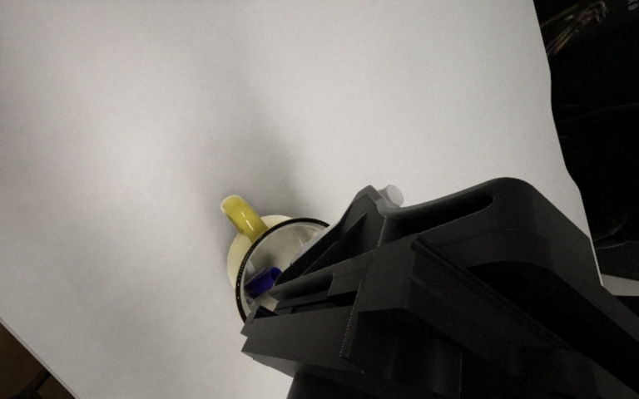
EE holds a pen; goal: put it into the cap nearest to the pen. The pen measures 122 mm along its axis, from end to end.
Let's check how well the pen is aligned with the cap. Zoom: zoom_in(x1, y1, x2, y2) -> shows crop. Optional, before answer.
zoom_in(240, 220, 340, 320)
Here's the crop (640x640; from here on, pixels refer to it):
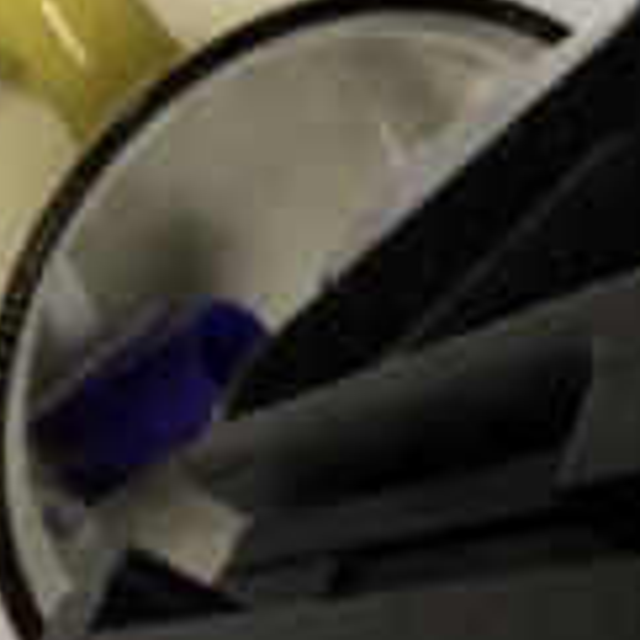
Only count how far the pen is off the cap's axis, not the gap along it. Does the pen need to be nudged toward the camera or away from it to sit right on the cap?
Away from it
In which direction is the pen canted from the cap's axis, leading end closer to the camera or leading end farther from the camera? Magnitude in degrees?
Unclear from this view: somewhere between 7° closer and 26° farther. I'd look again from closer, or from another side.
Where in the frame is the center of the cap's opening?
[234, 352]
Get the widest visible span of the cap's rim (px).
95 px
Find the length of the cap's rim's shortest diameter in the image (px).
70 px
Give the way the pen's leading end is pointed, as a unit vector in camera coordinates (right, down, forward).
[-0.53, 0.48, 0.70]
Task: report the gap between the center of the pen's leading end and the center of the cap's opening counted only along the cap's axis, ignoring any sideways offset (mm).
22.8 mm
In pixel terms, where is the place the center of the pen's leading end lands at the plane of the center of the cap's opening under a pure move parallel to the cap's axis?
[222, 360]
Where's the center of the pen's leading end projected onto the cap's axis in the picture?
[336, 281]
